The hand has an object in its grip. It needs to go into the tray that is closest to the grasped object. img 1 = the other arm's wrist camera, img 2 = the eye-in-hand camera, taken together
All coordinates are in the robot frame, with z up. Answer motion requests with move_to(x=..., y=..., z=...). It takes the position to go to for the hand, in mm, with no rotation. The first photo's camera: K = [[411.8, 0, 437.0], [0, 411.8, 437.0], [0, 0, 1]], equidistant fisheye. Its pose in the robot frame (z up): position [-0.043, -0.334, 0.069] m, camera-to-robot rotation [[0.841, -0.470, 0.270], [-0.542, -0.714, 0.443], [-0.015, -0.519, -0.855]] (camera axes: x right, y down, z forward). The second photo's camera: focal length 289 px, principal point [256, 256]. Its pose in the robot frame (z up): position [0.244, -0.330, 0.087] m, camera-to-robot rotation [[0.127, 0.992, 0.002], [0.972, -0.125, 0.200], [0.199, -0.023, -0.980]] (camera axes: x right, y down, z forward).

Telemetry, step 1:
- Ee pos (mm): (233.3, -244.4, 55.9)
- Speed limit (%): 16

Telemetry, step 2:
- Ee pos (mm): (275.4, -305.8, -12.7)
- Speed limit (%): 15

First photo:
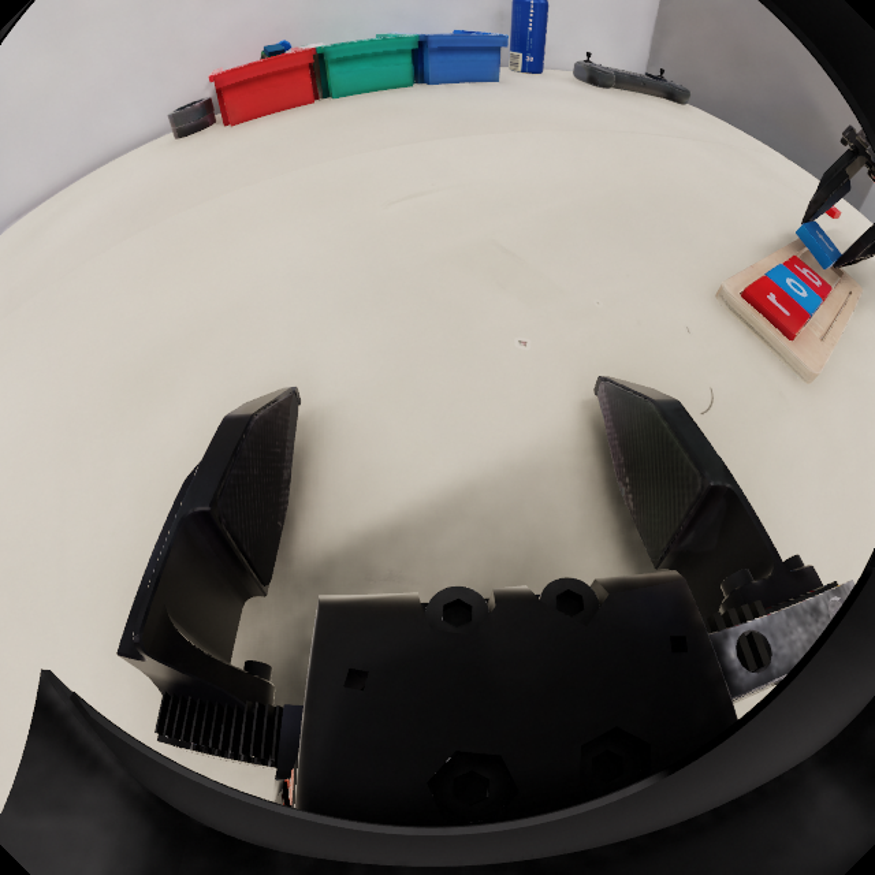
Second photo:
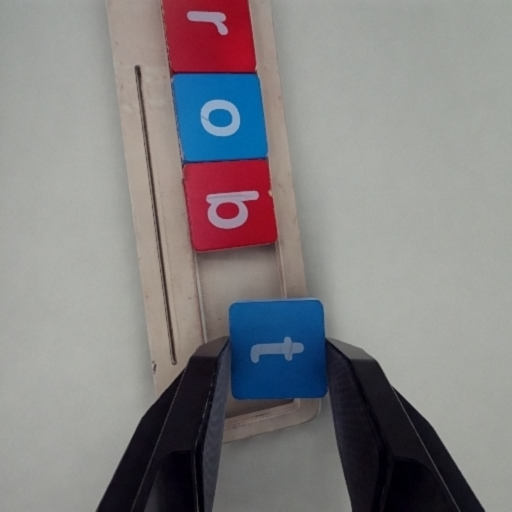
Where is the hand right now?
(275.4, -305.8, -12.7)
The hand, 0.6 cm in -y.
move_to(x=275.4, y=-311.8, z=-12.7)
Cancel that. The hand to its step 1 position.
move_to(x=233.3, y=-244.4, z=55.9)
